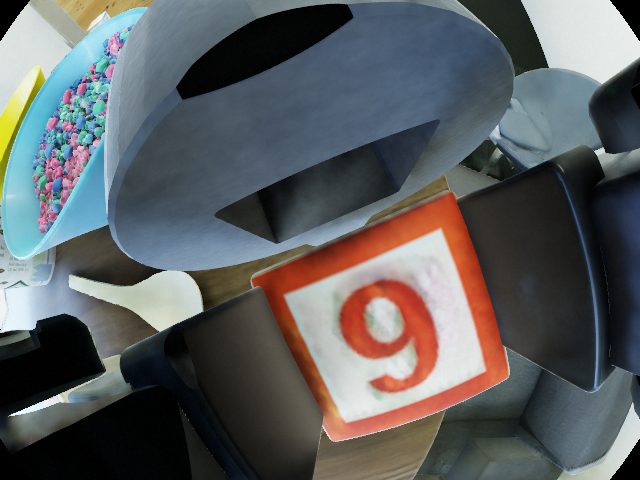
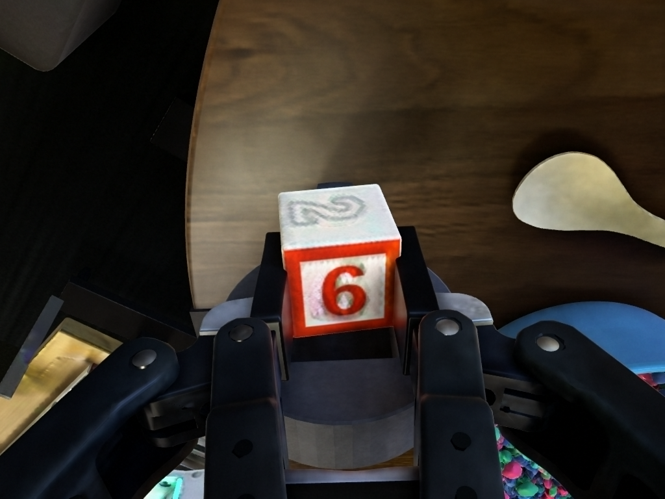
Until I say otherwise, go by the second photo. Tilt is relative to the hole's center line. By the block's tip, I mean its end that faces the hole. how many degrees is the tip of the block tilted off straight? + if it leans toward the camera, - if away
+6°

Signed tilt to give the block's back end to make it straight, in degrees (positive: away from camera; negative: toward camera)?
-6°

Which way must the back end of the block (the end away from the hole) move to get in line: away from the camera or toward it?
Toward it

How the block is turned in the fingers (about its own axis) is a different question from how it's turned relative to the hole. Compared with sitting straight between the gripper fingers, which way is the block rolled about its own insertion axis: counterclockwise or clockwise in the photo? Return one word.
counterclockwise

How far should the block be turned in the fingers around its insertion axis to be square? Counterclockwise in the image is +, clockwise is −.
-6°

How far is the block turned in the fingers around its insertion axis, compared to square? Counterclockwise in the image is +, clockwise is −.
6°

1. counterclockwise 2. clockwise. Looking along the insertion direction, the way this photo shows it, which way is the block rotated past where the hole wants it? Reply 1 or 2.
1

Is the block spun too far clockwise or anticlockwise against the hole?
anticlockwise
